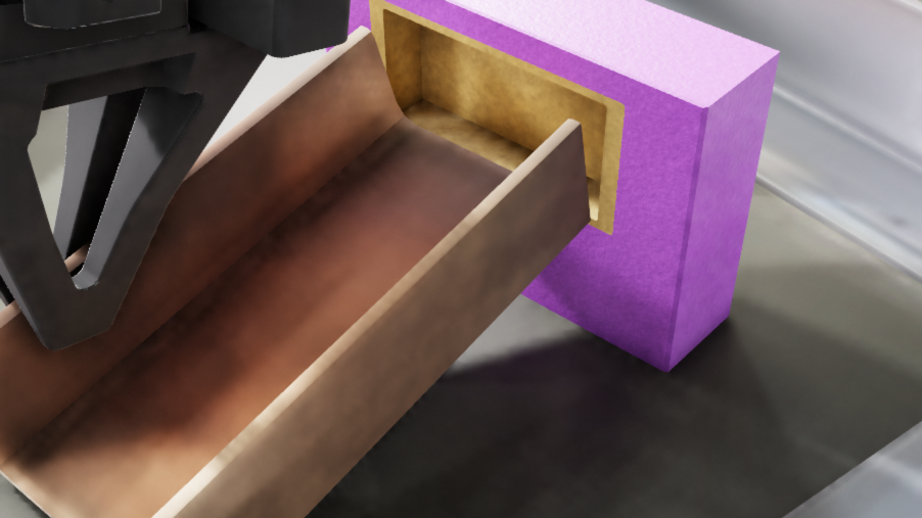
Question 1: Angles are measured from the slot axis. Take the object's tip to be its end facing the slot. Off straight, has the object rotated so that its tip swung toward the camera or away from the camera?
Toward the camera
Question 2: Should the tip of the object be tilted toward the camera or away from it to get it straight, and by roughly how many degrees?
Away from the camera, 9°
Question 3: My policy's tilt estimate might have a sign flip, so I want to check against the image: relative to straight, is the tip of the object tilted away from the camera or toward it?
The tip is tilted toward the camera.
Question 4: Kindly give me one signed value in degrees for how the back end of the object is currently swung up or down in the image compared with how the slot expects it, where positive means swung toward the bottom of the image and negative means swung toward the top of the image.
+8°
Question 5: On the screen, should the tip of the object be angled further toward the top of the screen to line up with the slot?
No
